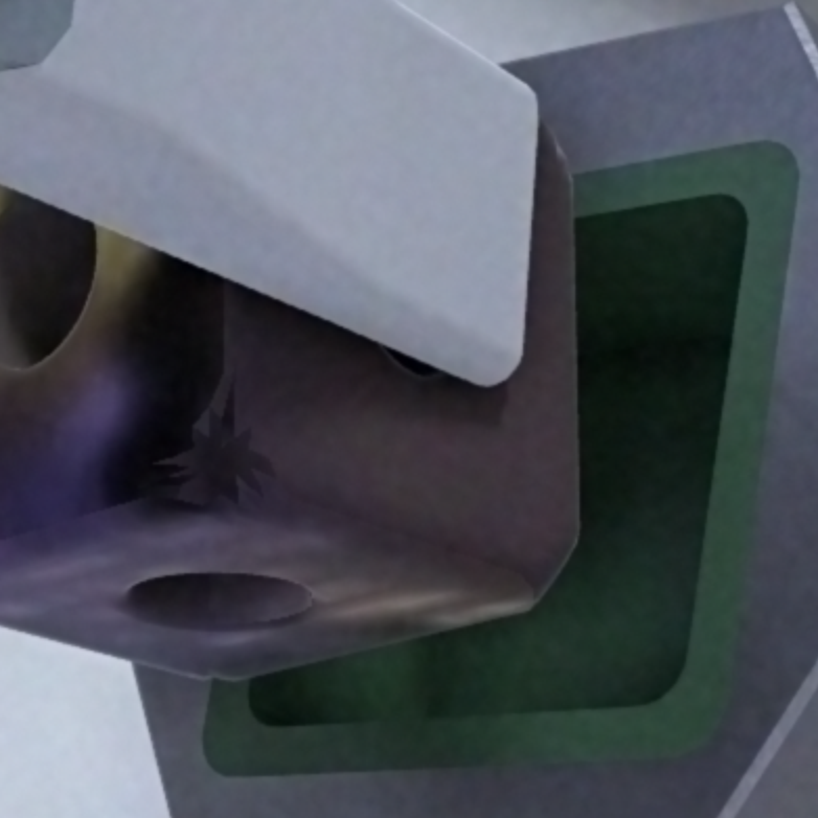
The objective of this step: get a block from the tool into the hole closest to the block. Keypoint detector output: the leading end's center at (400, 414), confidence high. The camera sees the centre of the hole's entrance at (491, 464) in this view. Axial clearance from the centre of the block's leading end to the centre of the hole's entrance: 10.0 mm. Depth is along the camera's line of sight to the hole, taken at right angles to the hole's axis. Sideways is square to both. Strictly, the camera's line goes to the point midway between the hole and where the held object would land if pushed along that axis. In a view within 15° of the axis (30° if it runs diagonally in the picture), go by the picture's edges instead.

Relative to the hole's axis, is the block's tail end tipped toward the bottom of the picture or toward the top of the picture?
Down
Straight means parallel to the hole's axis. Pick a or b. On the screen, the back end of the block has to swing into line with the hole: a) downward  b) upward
b
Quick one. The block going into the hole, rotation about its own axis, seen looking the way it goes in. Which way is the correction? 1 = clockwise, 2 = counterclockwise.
1
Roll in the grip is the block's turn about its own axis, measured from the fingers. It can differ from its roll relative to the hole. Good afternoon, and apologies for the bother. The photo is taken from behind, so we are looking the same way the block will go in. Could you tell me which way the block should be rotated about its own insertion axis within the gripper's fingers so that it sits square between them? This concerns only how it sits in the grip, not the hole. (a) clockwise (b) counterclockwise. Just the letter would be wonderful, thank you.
a
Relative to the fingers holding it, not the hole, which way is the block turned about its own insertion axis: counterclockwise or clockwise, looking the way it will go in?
Counterclockwise
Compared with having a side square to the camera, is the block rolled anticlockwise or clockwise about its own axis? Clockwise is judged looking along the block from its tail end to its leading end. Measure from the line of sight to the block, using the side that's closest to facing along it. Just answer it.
Anticlockwise
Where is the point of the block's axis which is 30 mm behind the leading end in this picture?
(79, 295)
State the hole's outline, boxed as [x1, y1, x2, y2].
[240, 186, 754, 729]
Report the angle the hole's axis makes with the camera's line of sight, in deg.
44°
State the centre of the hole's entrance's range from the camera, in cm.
22.9 cm
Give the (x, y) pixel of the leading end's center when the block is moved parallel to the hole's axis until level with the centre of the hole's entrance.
(484, 469)
